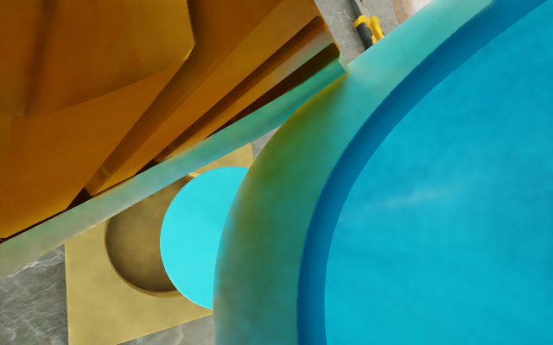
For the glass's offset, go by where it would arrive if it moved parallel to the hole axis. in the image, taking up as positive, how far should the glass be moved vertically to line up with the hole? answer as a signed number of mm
+5.0 mm
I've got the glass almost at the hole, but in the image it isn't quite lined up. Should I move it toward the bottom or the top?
top
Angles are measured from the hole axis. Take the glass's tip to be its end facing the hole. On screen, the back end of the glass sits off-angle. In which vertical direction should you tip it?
Up
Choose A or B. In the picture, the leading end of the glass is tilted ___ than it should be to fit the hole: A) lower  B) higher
B
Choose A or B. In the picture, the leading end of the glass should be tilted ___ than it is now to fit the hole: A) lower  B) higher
A
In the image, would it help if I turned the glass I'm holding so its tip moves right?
No
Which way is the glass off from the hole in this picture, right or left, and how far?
Right, 24.0 mm
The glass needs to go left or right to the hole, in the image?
Left
